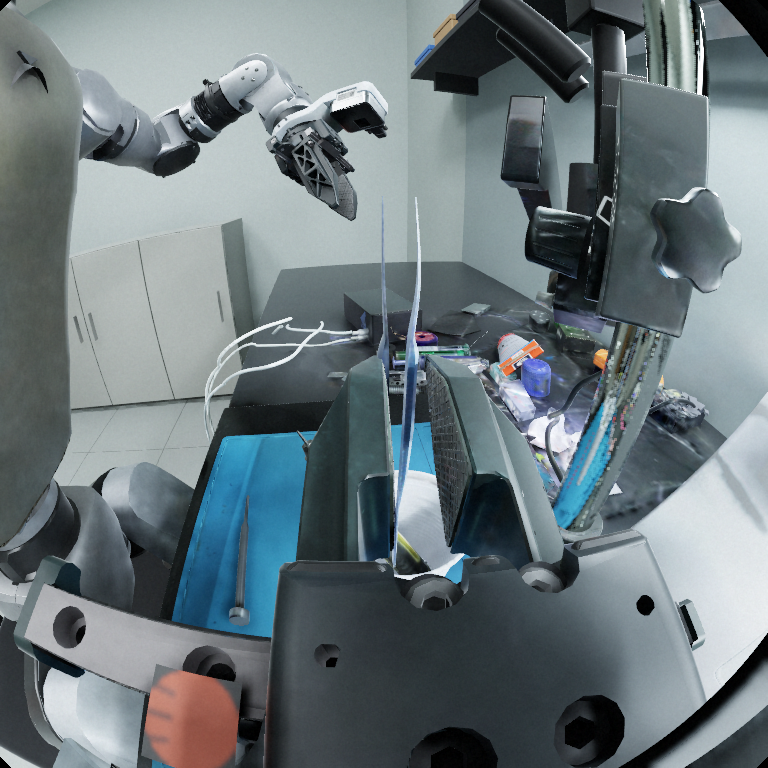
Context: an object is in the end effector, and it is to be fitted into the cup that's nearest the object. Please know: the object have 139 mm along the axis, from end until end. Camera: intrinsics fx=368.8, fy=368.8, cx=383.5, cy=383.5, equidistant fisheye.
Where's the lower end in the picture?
(394, 560)
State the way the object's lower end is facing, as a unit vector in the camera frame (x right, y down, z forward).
[0.00, 0.88, 0.48]
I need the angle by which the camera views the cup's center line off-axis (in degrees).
40°
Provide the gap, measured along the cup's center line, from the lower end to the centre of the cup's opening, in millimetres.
2 mm
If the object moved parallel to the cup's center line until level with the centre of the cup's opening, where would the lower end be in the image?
(394, 562)
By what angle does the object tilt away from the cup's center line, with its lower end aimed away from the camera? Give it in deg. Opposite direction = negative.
-1
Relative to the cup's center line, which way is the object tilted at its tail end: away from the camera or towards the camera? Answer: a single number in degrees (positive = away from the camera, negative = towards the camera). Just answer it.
1
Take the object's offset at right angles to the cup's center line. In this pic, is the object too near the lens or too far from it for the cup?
Too near
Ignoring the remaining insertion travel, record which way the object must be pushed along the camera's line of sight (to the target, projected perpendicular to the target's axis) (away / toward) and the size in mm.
Away, 27 mm
